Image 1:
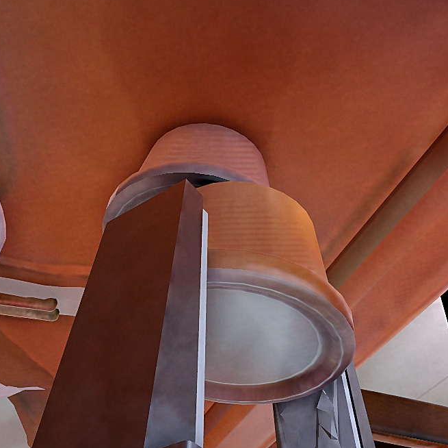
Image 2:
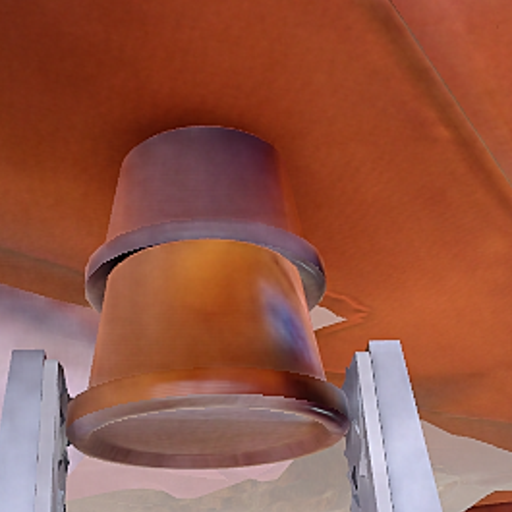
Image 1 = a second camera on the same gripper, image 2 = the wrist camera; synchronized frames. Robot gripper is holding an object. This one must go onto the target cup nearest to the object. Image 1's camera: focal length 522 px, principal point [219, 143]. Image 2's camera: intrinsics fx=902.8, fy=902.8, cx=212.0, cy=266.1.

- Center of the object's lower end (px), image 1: [239, 231]
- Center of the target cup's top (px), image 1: [194, 246]
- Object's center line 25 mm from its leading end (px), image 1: [229, 345]
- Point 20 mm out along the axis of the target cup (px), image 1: [180, 328]
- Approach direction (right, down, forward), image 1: [0.09, -0.62, 0.78]
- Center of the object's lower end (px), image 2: [203, 278]
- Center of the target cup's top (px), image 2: [206, 299]
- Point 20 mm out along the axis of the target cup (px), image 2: [208, 413]
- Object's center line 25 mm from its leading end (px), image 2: [208, 435]
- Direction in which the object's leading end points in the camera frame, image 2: [-0.03, -0.91, 0.42]
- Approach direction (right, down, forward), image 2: [-0.02, -0.90, 0.43]
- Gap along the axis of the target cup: 2 mm
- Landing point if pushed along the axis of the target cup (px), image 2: [203, 267]
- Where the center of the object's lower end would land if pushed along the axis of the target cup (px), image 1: [240, 224]
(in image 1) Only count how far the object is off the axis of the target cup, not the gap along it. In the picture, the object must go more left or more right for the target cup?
More left
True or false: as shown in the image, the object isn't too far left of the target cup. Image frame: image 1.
True
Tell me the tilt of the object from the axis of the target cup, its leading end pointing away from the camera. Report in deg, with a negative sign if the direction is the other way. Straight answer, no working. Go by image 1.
-1
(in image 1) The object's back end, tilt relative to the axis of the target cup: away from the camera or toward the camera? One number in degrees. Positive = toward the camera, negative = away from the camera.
-1
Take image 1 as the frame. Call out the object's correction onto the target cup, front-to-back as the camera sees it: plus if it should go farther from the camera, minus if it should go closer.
+9 mm
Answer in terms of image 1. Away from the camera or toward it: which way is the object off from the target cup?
toward
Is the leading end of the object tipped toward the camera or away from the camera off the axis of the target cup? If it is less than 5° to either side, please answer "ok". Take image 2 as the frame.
ok
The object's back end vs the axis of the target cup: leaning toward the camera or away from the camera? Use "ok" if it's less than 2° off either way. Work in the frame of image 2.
ok
